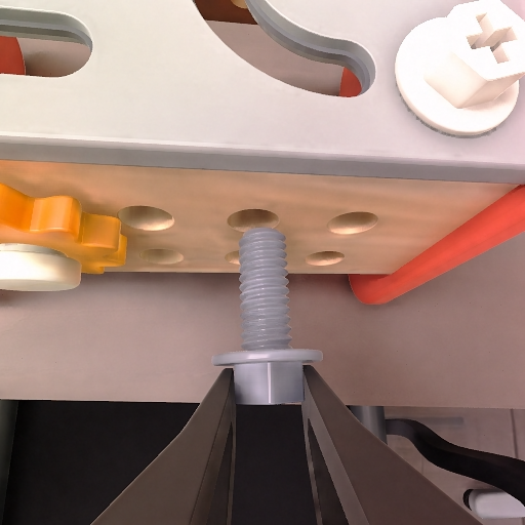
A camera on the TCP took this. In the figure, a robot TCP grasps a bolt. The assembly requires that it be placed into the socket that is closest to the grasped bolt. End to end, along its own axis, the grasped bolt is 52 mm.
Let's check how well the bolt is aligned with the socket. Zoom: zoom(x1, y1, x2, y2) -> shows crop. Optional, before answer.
zoom(80, 180, 330, 430)
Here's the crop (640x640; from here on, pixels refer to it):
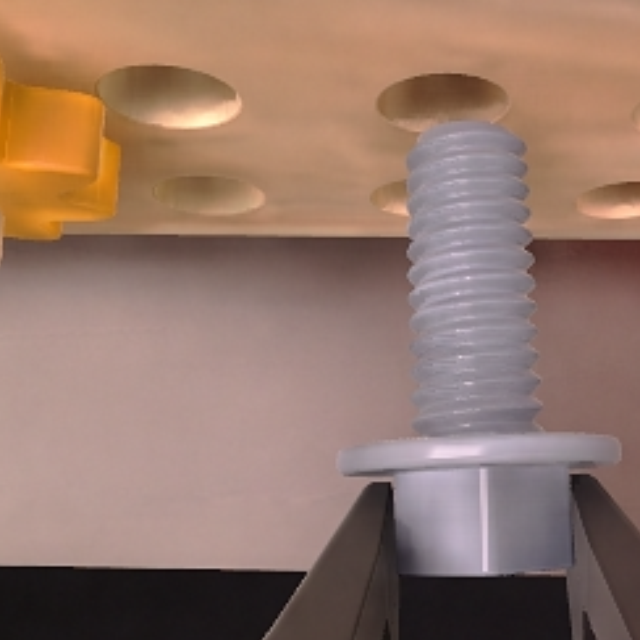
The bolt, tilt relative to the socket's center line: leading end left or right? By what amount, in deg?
0°
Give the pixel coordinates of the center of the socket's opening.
(442, 105)
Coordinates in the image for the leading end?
(469, 139)
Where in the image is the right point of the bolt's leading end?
(524, 137)
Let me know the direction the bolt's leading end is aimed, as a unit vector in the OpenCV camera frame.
[-0.04, -0.95, 0.31]
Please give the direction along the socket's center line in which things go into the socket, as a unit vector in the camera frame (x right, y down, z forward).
[-0.03, -0.94, 0.35]
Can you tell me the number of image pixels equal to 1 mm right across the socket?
7.6
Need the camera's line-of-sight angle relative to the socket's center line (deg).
63°
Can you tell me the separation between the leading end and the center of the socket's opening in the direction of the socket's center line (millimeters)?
4.8 mm
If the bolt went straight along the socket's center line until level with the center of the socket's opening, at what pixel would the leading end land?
(468, 106)
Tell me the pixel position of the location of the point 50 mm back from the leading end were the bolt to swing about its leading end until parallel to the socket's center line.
(483, 548)
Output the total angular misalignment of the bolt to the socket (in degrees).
2°
